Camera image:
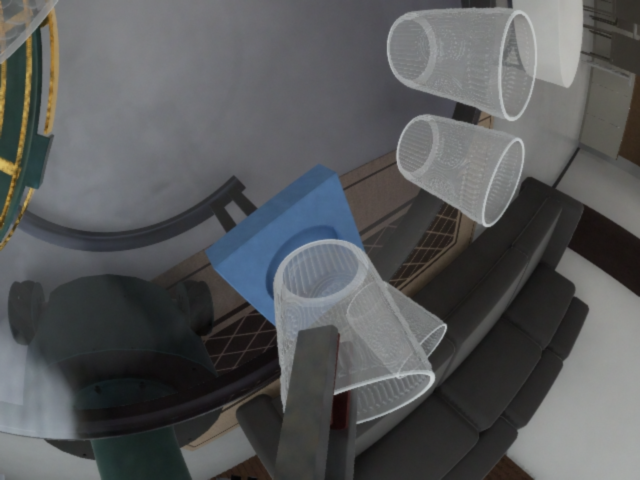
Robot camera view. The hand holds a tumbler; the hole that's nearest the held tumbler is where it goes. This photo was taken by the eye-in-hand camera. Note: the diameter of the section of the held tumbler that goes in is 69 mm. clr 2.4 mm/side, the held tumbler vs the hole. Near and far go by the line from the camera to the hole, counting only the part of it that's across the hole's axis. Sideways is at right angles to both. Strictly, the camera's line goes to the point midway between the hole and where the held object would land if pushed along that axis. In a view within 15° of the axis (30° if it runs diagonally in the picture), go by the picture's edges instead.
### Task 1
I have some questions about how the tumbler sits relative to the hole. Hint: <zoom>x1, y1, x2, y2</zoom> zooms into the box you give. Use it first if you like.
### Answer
<zoom>130, 90, 490, 450</zoom>
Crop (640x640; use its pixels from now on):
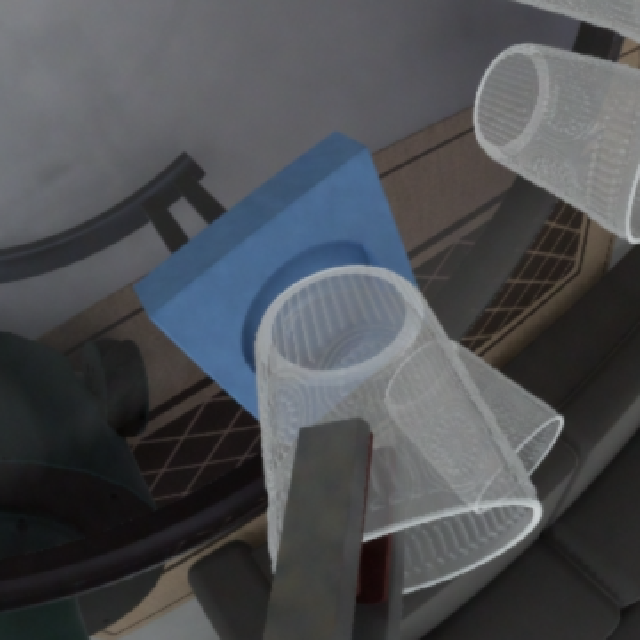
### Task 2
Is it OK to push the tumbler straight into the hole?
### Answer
No. Tilt the tumbler's back end 21° toward the top of the picture and 8° to the far side, pivoting on its leading end. Move the tumbler 3.7 mm toward the bottom of the picture and 10.8 mm to the far side. Then slide it straight in.
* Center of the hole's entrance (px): (317, 316)
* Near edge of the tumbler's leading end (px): (298, 278)
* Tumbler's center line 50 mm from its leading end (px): (373, 433)
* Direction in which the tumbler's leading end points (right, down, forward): [-0.22, -0.63, 0.74]
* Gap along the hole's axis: 20.5 mm
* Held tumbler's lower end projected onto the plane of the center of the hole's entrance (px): (312, 298)
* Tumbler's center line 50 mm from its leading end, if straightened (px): (425, 407)
